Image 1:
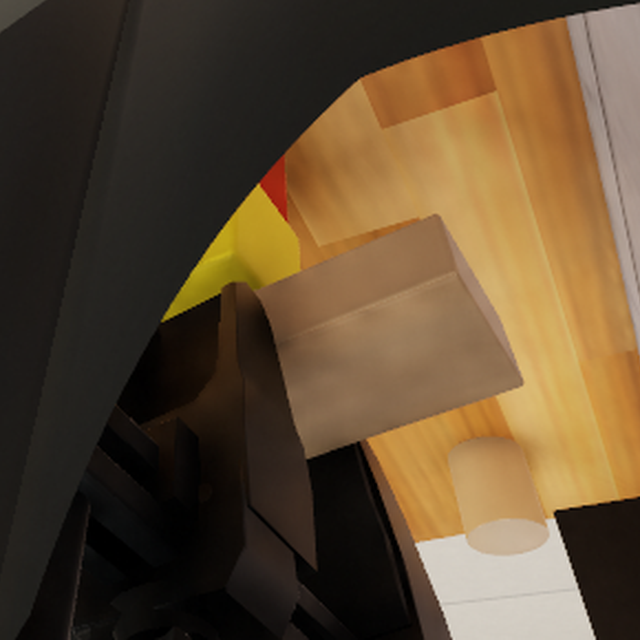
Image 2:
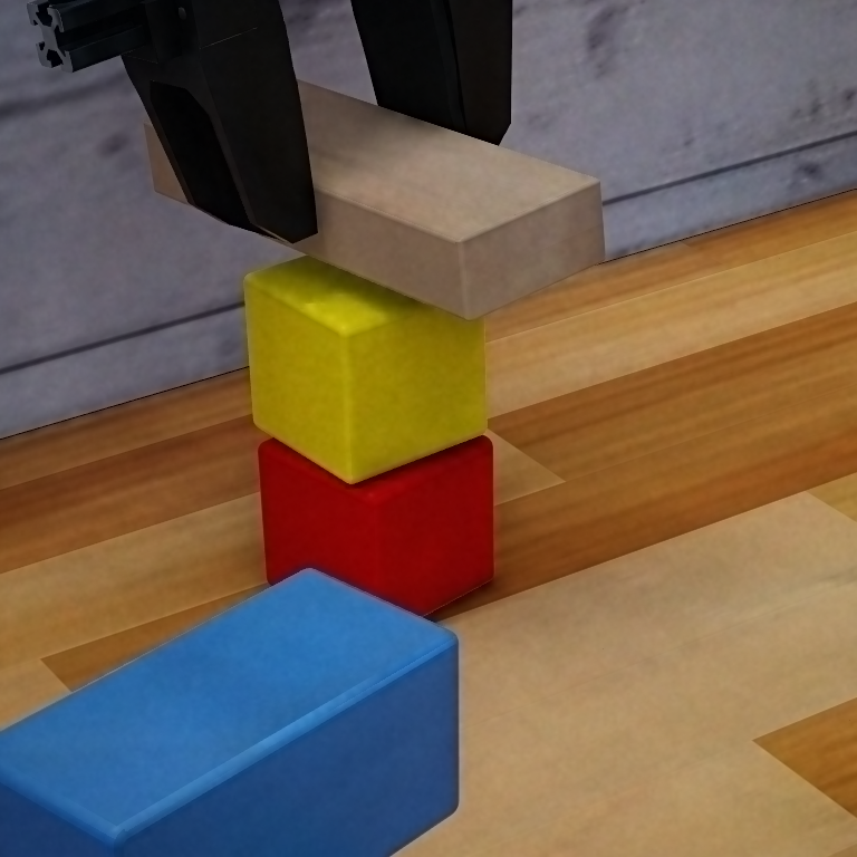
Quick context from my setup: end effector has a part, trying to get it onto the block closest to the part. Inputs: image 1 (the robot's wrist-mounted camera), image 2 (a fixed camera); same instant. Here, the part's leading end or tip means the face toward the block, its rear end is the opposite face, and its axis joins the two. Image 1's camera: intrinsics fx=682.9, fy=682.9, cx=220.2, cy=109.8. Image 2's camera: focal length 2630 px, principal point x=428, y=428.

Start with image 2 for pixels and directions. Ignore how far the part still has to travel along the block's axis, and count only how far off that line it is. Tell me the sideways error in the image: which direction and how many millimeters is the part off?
Right, 1.3 mm
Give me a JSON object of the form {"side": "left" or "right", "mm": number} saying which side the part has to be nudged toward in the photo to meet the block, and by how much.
{"side": "left", "mm": 1.3}
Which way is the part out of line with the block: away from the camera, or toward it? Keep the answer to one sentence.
It is out of line away from the camera.
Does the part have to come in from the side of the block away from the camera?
Yes
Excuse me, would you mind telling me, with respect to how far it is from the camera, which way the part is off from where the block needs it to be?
Too far from the camera
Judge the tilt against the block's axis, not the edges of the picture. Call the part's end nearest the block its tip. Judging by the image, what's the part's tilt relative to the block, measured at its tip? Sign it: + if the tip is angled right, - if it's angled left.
5°
